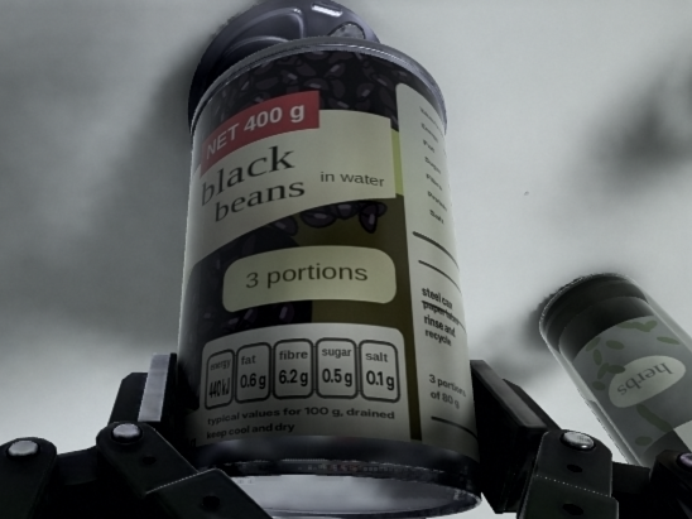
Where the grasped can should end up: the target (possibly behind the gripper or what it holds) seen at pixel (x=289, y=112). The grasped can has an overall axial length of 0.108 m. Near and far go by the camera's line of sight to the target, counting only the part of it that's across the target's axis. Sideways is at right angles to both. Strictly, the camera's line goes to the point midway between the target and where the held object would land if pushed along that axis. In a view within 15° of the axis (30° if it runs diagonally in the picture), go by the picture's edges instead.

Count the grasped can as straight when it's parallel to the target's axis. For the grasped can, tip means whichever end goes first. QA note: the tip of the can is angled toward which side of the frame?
Right

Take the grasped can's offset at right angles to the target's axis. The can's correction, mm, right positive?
-3.7 mm

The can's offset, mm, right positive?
3.7 mm

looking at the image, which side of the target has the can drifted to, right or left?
right

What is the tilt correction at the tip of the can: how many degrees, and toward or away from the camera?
22° away from the camera

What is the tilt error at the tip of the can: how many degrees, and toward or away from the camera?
22° toward the camera
